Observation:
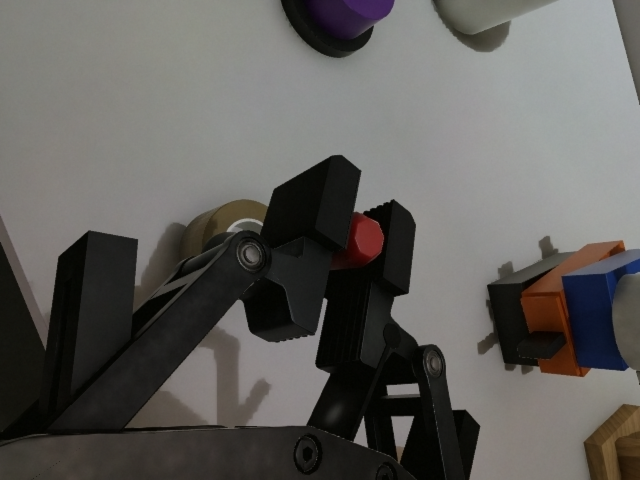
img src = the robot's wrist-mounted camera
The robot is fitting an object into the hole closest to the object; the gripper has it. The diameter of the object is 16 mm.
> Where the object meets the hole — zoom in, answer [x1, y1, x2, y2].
[150, 200, 340, 390]
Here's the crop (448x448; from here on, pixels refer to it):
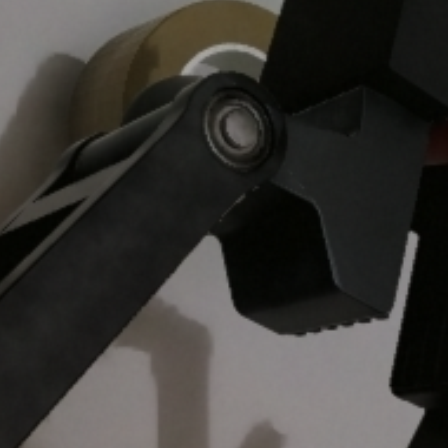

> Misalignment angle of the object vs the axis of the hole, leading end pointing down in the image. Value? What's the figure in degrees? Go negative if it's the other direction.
-0.8

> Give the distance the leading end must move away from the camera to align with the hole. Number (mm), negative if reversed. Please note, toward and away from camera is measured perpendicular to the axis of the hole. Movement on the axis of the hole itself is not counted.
13.0

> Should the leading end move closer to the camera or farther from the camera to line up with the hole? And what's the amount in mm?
Farther, 13.0 mm

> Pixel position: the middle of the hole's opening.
(237, 114)

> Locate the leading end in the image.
(179, 142)

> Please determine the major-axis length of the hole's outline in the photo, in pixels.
131 px

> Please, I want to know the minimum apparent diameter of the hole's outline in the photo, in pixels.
115 px

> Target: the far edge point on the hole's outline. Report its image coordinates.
(291, 103)

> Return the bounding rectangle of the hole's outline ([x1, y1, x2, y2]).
[177, 50, 293, 180]

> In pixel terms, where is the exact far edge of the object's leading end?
(236, 130)

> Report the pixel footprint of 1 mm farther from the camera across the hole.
6.6

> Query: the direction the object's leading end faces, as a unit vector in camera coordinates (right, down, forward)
[-0.60, 0.11, 0.79]

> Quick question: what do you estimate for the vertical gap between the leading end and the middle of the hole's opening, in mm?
8.1 mm

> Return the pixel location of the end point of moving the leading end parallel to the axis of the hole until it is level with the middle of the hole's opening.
(151, 148)
